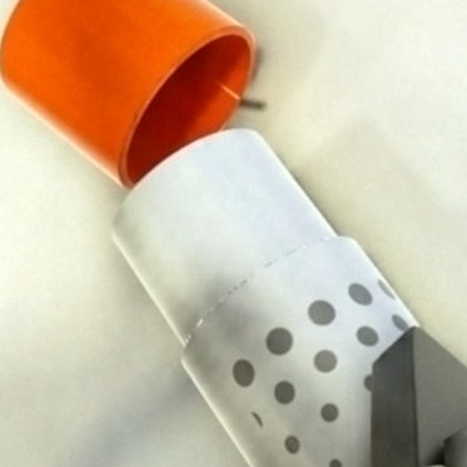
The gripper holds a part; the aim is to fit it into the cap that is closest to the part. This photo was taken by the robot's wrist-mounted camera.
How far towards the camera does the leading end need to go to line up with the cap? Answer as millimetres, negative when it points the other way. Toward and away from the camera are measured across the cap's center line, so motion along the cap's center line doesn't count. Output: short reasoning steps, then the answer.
Leading end at (188, 190), cap at (189, 112)
Gap along the axis ≈ 7.9 mm
Pushed straight in, it lands at (145, 156)
Its miss has a component of 8.6 px nearer to the camera
Scale that way ≈ 3.0 px/mm
Offset = 8.6 / 3.0 = 2.9 mm
Answer: -2.9

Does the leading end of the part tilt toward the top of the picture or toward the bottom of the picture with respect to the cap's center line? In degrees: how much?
Up, 15°

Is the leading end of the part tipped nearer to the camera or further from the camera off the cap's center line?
Further

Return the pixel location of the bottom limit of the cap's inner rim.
(133, 185)

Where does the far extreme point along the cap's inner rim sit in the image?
(216, 134)

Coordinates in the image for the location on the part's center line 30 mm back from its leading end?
(319, 373)

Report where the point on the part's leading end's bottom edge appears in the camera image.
(120, 245)

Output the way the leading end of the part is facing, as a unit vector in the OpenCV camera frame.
[-0.54, -0.73, 0.42]

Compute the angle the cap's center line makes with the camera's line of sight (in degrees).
66°

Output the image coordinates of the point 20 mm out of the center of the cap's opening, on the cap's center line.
(302, 197)

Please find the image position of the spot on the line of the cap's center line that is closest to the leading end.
(233, 145)
